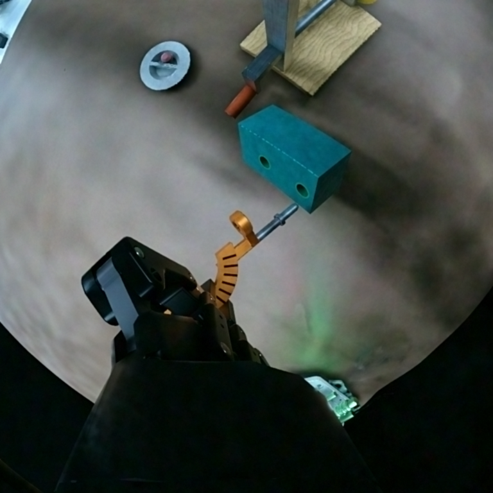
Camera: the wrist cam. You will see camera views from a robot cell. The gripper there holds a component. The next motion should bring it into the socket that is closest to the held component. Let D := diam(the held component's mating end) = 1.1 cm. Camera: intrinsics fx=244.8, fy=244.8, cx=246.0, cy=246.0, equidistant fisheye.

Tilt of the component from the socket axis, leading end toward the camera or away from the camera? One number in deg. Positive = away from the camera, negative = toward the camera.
-3.5

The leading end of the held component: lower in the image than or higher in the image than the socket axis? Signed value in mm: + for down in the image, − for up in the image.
7

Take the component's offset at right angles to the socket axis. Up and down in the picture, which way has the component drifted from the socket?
Down
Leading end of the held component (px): x=296, y=205
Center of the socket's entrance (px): x=302, y=190
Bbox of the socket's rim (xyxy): [296, 184, 307, 196]
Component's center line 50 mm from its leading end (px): x=252, y=242
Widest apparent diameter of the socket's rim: 15 px
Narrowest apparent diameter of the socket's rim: 8 px
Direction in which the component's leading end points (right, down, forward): [0.76, -0.64, 0.15]
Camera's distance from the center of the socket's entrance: 21.3 cm
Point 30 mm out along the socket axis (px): x=277, y=210
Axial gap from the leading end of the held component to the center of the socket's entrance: 12 mm
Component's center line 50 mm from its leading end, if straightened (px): x=252, y=241
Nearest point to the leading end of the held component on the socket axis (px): x=292, y=198
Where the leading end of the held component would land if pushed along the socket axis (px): x=306, y=197
